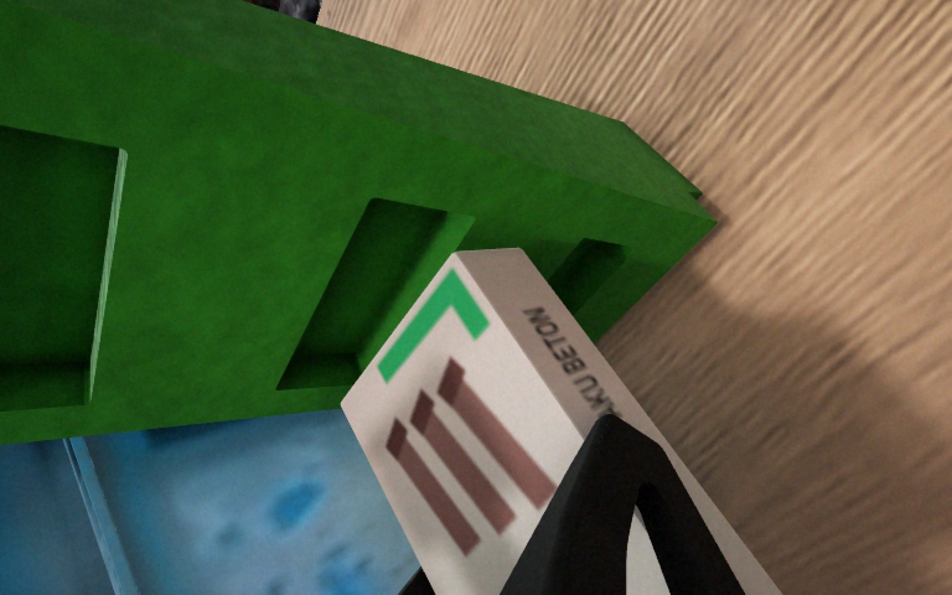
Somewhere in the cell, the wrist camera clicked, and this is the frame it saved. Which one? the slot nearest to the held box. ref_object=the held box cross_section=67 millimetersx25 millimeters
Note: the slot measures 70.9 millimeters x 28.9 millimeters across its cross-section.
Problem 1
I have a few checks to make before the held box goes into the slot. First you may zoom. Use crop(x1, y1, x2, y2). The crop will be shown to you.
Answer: crop(70, 25, 640, 595)
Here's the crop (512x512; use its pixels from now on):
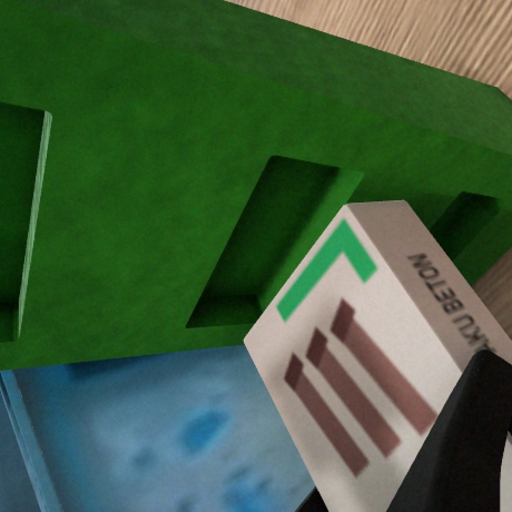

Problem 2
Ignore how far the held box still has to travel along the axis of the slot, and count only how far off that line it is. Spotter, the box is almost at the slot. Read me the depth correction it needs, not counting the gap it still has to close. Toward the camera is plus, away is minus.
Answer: +8.7 mm

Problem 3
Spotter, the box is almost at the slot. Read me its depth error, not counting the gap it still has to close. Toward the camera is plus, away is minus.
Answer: -8.7 mm

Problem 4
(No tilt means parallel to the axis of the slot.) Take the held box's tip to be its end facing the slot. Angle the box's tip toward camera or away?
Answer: away

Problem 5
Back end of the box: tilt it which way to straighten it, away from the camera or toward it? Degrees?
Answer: Toward the camera, 9.9°

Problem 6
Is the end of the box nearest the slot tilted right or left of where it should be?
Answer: left

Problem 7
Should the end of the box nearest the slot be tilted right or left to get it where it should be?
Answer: right

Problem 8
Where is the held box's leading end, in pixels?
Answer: (317, 274)

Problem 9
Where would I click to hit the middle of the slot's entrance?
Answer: (268, 256)

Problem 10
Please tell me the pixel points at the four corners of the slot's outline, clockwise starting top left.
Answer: (271, 154), (366, 172), (266, 322), (184, 328)

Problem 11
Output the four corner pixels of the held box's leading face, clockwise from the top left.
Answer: (344, 201), (405, 198), (300, 322), (241, 340)

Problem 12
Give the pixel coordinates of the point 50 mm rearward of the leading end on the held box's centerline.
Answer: (408, 423)

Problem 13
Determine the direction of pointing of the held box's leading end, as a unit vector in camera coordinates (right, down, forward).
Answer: [-0.52, -0.77, 0.36]

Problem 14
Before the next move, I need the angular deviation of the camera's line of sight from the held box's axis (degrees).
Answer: 68.9°

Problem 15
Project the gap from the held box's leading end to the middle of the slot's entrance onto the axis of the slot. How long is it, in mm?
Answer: 7.0 mm

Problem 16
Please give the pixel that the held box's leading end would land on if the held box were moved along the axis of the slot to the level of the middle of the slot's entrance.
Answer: (309, 257)
